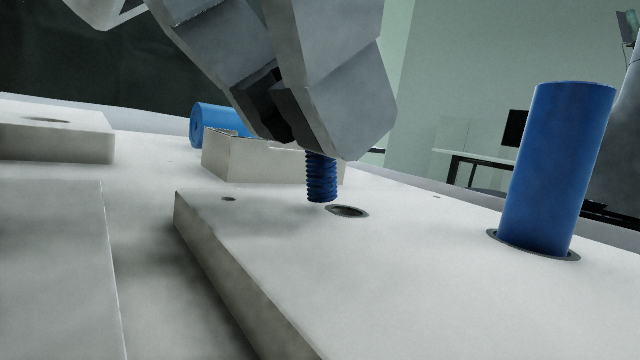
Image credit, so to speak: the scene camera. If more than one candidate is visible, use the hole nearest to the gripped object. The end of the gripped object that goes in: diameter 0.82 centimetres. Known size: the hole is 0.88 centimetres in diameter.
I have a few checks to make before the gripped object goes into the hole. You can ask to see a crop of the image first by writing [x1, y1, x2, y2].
[210, 110, 380, 280]
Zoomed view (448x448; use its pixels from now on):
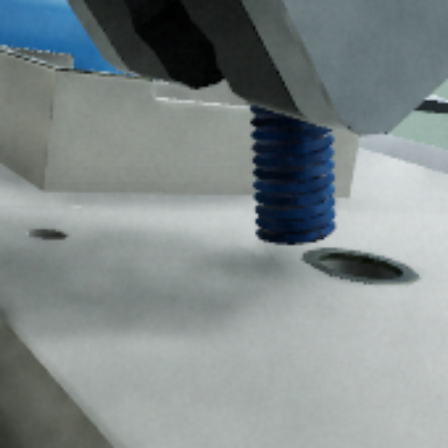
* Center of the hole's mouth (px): (360, 265)
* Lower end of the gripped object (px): (295, 231)
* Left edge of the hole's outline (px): (317, 258)
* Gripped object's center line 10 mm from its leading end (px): (292, 134)
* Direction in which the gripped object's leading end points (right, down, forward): [0.03, 0.96, 0.28]
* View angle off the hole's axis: 76 deg
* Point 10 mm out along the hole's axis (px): (377, 171)
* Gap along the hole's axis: 3.0 mm
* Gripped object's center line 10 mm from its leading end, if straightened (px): (311, 134)
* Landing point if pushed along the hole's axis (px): (291, 259)
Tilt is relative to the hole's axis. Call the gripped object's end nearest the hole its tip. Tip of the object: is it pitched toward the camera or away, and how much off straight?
Away, 8°
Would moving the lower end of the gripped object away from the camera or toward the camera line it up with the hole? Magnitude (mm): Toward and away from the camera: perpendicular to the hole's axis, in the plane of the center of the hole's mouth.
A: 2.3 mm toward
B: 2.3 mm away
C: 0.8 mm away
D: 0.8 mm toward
B
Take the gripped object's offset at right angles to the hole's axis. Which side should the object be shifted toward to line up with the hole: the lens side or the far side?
the far side
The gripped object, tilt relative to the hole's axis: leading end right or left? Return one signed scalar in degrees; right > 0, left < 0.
10
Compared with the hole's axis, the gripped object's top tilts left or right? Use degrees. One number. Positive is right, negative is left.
-10
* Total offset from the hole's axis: 7.5 mm
